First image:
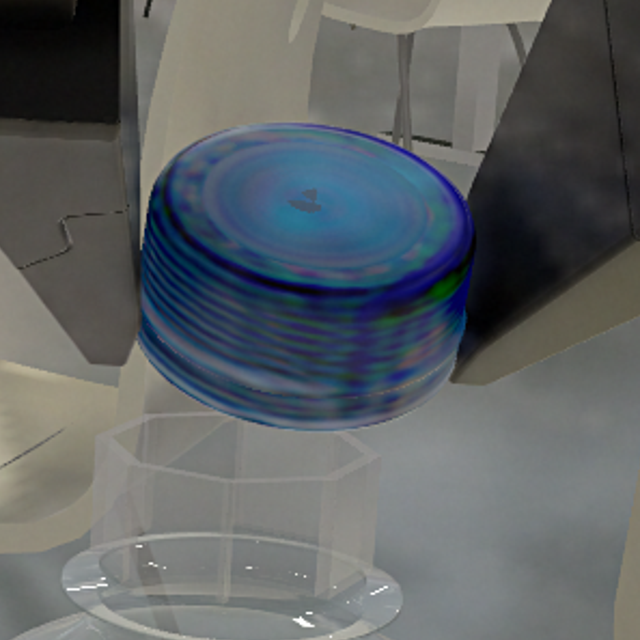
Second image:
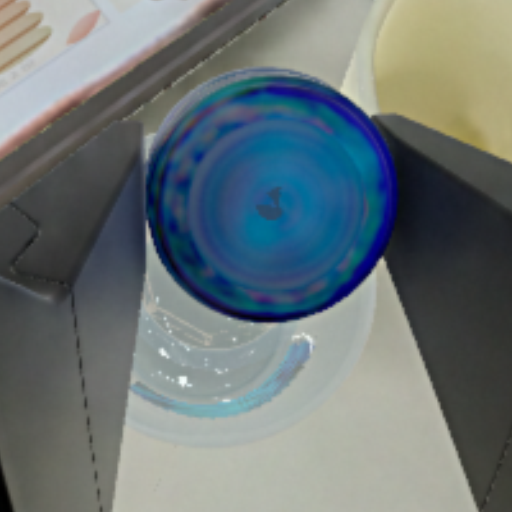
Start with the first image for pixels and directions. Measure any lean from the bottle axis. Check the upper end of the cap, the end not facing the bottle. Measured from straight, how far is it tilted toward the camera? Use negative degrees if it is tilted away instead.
23.2°
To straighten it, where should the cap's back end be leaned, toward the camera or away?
It should be leaned away from the camera.
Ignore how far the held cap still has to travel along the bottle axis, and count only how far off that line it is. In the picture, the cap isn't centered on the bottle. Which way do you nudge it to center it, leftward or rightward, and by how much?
Leftward, 4.7 mm
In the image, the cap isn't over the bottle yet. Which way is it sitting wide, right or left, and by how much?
Right, 4.7 mm
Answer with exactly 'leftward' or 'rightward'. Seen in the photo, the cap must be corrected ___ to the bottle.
leftward
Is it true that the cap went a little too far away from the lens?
Yes
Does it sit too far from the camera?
Yes.
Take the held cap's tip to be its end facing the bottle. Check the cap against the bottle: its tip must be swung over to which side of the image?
Right
